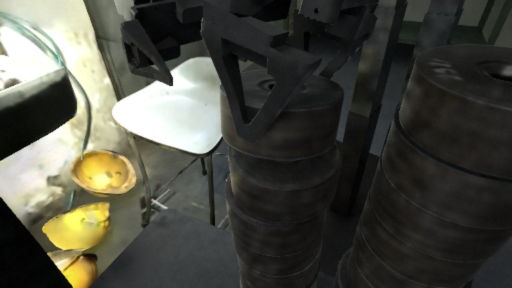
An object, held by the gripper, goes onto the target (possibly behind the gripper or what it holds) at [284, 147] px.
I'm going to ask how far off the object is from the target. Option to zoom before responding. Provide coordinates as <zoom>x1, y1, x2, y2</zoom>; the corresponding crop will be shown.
<zoom>170, 40, 380, 250</zoom>
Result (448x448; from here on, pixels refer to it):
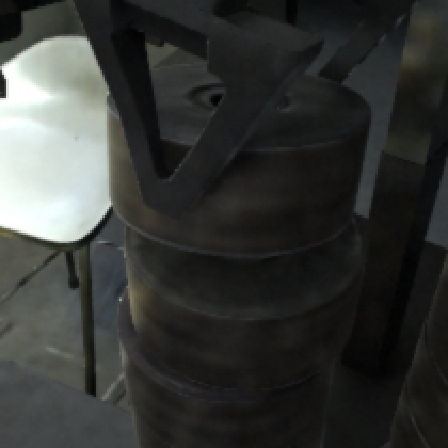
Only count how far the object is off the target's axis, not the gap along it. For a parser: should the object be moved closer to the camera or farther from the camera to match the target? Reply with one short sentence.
It should be moved closer to the camera.
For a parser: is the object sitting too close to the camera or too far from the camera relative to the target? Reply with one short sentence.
It is too far from the camera.
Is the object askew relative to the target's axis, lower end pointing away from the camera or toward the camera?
Toward
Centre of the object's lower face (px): x=230, y=193
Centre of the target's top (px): x=243, y=229
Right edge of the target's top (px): x=367, y=233
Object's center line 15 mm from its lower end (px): x=232, y=159
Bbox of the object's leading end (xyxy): [109, 147, 353, 258]
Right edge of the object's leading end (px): x=352, y=201
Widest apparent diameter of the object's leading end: 244 px
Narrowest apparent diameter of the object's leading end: 111 px
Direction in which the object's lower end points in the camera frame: [-0.03, 0.87, 0.49]
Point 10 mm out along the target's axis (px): x=244, y=209
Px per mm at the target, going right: 2.5
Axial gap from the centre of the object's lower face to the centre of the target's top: 11.0 mm
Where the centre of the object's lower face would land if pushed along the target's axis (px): x=230, y=215
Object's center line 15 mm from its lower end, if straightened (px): x=231, y=161
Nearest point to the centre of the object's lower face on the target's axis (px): x=244, y=207
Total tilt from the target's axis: 9 deg
